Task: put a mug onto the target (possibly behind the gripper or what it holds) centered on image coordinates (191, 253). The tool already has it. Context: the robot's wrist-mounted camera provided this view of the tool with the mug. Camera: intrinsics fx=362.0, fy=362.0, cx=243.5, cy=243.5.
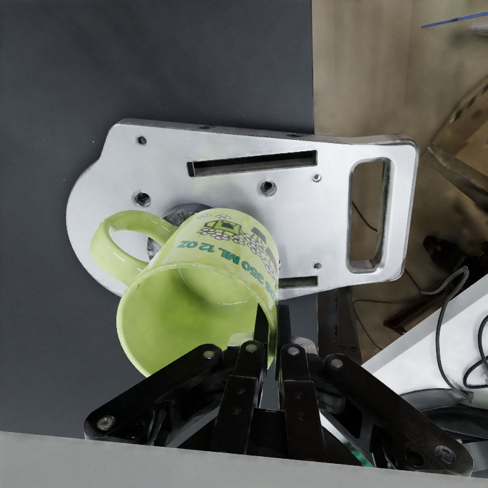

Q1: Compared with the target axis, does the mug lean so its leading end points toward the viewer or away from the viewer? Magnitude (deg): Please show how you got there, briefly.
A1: If it were straight, the mug would be seen about 32° from end-on
It's seen about 27° from end-on
Its tail end leans 32 - 27 = 5° toward the viewer, so its leading end points away from the viewer
So: 5 deg away

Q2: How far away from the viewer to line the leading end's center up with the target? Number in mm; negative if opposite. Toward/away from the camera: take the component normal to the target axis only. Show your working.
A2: Leading end at (223, 260), target at (191, 253)
Gap along the axis ≈ 10.5 mm
Pushed straight on, it lands at (224, 252)
Its miss has a component of 8.0 px toward the viewer
Scale that way ≈ 1.07 px/mm
Offset = 8.0 / 1.07 = 7.5 mm
So: 7.5

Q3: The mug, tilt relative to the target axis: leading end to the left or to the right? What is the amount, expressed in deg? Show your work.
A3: Leading end at (223, 260)
50 mm back along its center line: (211, 293)
If it were straight, that would be at (217, 301)
The difference has a component of 8.0 px to the left
At about 1.56 px/mm, that's 8.0 / 1.56 = 5.1 mm
Its tail end leans asin(5.1 / 50) = 6° that way, so its leading end points to the right
So: 6 deg right

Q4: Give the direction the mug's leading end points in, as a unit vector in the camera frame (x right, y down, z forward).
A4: [0.11, -0.38, 0.92]

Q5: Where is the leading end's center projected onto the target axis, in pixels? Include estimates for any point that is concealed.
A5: (189, 260)
